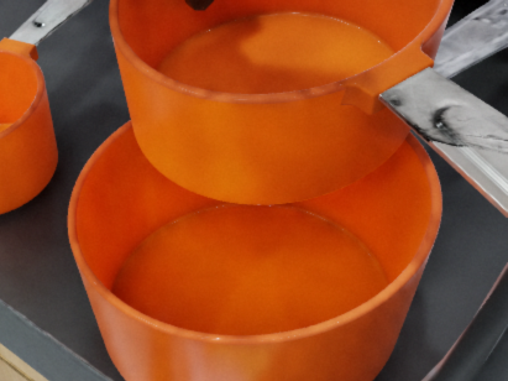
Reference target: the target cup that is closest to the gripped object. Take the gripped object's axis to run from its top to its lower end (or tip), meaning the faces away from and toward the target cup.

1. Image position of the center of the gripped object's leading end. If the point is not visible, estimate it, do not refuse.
[268, 103]
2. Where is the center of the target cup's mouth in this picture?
[243, 195]
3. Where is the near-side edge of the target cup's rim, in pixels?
[239, 335]
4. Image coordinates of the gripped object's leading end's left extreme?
[133, 112]
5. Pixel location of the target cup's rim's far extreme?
[246, 84]
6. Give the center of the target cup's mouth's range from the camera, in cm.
19.9 cm
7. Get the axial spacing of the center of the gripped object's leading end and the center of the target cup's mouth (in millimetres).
5
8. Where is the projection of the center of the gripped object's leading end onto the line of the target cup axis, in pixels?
[243, 181]
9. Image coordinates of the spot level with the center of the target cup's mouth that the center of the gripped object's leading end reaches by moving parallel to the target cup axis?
[267, 117]
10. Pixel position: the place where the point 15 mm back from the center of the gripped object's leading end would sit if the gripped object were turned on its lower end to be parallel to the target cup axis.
[269, 52]
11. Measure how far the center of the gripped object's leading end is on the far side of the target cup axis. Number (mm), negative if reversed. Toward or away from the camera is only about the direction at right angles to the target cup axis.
28
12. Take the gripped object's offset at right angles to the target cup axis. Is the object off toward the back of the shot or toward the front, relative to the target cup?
Toward the back
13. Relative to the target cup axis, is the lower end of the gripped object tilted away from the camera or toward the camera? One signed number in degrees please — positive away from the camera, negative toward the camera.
3
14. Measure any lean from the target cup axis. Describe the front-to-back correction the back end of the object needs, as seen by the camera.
Leaning away from the camera
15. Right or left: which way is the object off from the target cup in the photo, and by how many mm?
Right, 6 mm
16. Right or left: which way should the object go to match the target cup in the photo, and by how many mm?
Left, 6 mm
